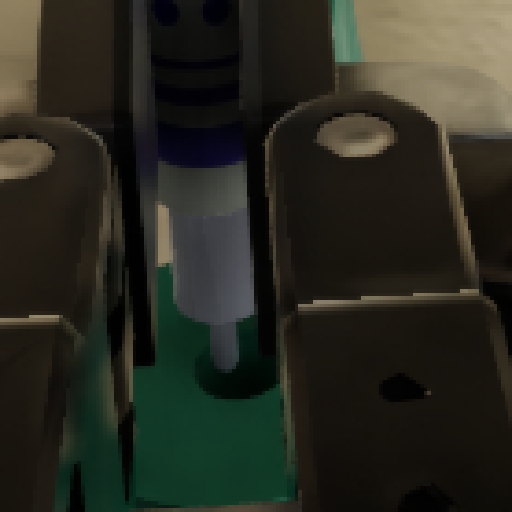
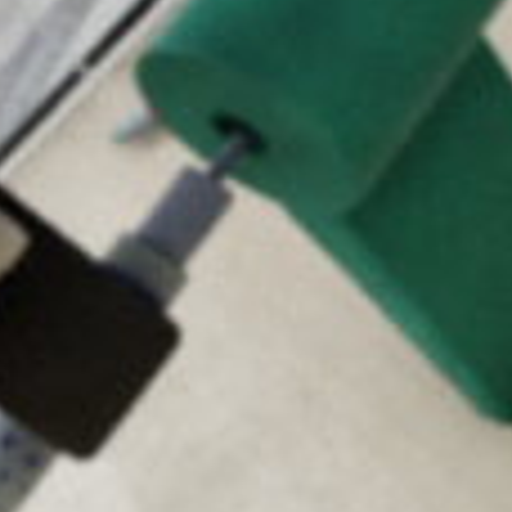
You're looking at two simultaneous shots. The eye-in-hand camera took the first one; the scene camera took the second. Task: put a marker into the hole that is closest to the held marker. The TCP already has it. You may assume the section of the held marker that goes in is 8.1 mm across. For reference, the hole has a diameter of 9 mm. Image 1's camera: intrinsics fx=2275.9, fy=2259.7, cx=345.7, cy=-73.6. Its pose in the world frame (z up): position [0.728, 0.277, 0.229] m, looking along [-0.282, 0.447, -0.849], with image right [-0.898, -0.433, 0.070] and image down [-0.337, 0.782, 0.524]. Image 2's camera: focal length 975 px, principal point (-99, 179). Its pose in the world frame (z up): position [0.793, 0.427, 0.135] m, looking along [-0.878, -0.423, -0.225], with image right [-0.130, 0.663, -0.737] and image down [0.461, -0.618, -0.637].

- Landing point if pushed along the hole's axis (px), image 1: (226, 368)
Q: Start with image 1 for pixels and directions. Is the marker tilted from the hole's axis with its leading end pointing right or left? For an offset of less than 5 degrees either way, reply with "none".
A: Left
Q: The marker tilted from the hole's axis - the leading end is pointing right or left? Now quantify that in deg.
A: 7 degrees left
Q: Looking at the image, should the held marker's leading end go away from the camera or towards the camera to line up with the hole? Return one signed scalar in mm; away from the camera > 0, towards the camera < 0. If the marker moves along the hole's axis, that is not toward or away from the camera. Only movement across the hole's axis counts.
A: 0.0
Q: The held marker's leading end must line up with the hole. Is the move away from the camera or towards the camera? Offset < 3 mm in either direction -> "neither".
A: neither
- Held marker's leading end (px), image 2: (245, 134)
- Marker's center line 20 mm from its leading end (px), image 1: (212, 186)
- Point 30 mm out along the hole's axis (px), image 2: (111, 305)
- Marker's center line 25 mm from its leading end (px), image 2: (137, 280)
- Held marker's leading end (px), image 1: (226, 368)
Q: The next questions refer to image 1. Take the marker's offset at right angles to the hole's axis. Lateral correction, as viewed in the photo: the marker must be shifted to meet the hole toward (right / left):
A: Right
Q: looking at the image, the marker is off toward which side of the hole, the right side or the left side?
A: the left side
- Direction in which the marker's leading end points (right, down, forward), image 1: [0.03, 0.88, 0.47]
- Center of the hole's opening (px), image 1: (242, 364)
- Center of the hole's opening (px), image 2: (239, 135)
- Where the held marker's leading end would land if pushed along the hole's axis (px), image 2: (245, 134)
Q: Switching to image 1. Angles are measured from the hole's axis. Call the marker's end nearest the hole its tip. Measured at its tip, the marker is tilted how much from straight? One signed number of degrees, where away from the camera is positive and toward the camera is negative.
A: -3°
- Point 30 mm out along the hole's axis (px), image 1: (182, 103)
